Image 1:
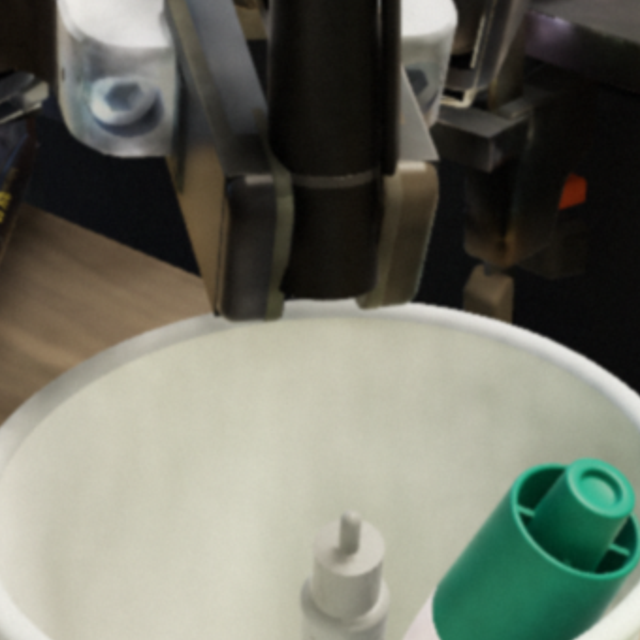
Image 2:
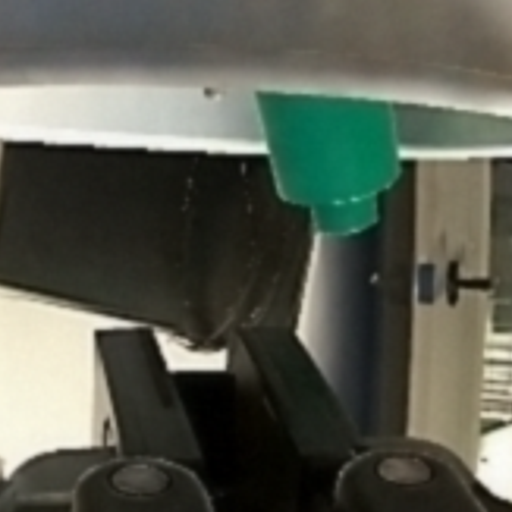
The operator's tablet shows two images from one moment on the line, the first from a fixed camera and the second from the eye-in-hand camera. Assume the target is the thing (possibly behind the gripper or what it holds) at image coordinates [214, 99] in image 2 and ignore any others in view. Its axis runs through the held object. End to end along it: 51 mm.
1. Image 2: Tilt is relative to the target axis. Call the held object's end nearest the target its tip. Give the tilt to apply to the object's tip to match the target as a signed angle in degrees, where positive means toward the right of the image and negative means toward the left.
+3°

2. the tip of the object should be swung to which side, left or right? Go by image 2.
right

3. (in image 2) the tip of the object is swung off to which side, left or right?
left

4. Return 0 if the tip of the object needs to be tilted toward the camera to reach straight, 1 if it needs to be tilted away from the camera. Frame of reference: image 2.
0

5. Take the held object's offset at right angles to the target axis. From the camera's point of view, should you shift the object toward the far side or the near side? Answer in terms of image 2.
The far side

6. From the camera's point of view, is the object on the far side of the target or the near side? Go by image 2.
The near side

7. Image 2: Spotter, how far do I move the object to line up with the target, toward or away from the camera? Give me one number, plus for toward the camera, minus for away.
-1.7 mm

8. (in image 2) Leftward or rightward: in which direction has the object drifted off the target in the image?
Leftward

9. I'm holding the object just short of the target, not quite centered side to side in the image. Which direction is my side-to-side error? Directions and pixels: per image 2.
Leftward.

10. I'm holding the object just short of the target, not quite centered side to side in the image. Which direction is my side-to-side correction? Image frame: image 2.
Rightward.
